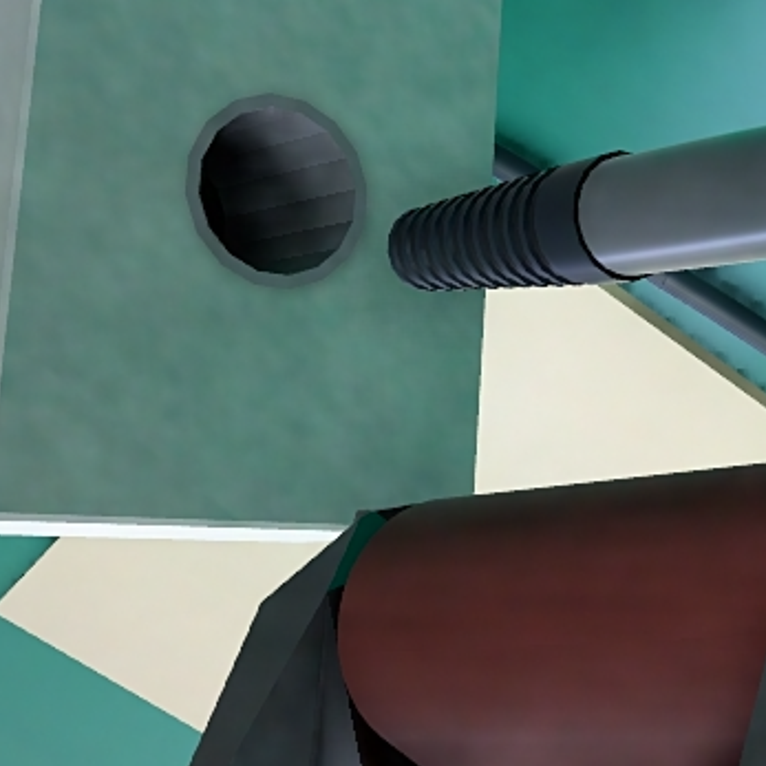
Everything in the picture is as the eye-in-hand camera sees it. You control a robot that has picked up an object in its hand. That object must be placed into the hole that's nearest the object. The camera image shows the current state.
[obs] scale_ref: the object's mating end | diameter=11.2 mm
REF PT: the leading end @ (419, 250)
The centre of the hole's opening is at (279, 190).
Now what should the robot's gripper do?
Shift the object 8.7 mm toward the top of the picture and 4.5 mm to the near side. Then guide it straight in.
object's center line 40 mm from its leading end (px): (694, 204)
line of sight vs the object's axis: 35°
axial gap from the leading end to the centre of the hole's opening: 14.2 mm
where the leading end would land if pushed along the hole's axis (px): (337, 265)
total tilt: 1°
